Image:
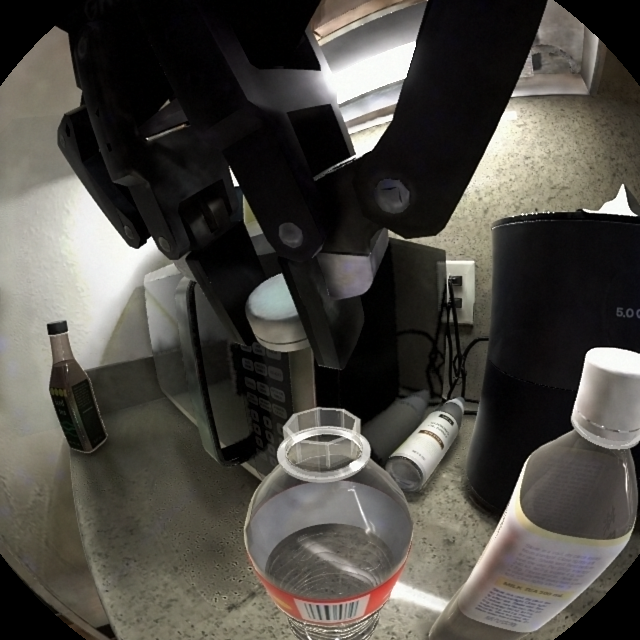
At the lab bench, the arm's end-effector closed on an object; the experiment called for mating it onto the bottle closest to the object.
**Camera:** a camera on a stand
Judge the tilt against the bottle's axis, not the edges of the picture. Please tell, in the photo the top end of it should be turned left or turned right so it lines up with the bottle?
right
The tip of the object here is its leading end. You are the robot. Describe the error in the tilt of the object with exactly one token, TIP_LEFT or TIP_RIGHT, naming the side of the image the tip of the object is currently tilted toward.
TIP_RIGHT
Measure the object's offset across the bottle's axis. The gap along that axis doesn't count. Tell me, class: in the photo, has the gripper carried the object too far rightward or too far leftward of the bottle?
It has carried it too far leftward.
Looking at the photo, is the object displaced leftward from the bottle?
Yes
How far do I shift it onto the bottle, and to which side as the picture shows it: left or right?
5.7 mm to the right
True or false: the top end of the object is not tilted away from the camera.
True
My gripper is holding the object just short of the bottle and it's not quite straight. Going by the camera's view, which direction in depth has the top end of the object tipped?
Toward the camera
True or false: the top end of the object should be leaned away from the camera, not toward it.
True
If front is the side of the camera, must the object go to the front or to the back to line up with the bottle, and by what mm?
To the front, 17.1 mm.
